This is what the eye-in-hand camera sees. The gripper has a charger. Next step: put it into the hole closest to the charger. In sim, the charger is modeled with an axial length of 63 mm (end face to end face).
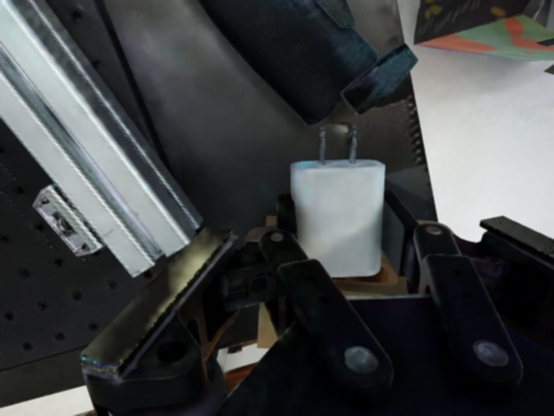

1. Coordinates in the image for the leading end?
(335, 266)
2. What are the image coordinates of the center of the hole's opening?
(345, 268)
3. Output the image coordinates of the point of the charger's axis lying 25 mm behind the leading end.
(336, 214)
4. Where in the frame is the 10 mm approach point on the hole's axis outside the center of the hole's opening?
(349, 249)
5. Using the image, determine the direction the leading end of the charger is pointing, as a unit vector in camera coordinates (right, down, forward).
[0.03, 0.97, 0.26]
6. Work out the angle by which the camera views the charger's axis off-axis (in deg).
66
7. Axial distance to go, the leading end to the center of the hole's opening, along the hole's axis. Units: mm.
4.7 mm
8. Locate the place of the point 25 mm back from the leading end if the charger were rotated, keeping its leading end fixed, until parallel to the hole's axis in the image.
(343, 215)
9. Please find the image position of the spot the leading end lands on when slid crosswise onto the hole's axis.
(347, 259)
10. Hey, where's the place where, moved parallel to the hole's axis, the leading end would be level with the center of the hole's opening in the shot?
(334, 276)
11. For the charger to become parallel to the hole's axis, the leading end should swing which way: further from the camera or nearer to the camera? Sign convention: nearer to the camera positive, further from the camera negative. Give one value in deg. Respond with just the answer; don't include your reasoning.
-1
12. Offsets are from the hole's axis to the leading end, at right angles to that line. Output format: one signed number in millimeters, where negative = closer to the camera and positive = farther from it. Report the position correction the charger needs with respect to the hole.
10.5
